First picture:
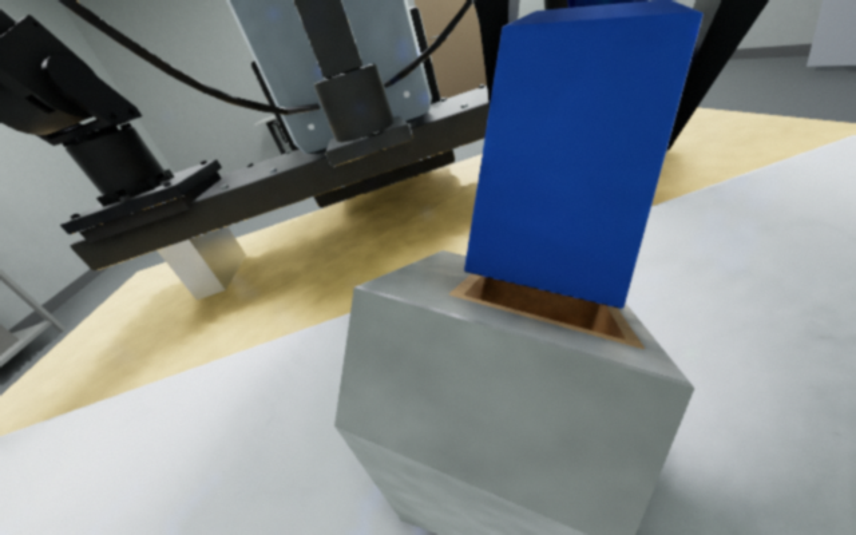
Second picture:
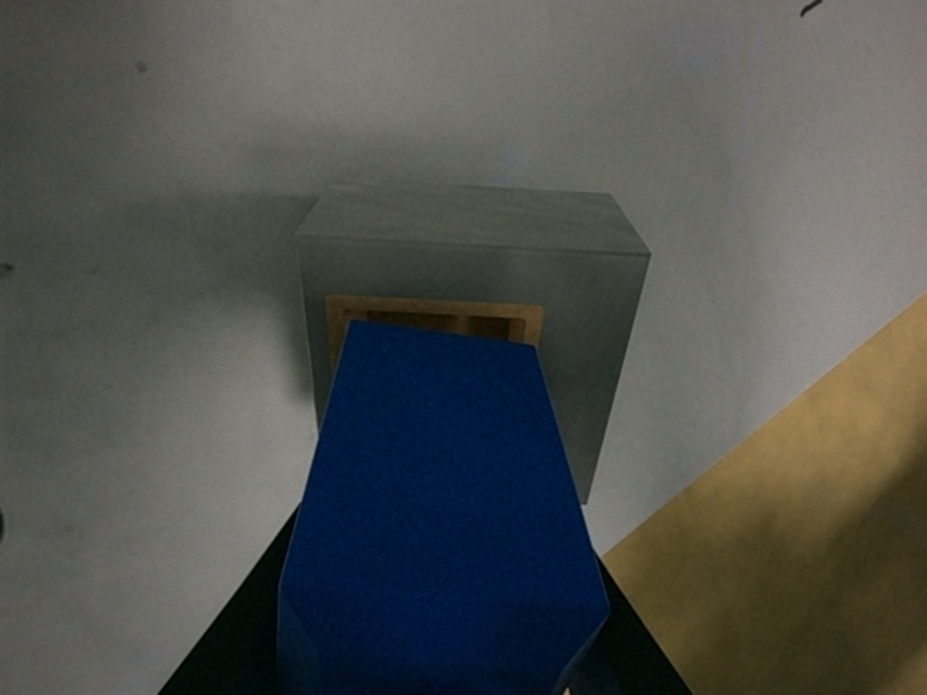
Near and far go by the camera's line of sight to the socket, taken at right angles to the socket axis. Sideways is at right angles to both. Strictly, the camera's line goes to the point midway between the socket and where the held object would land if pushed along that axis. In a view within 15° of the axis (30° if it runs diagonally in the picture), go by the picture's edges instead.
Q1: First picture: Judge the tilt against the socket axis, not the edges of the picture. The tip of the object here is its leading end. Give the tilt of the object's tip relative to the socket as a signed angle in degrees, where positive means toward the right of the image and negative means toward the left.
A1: +3°

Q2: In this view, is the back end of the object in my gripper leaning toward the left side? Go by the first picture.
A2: Yes
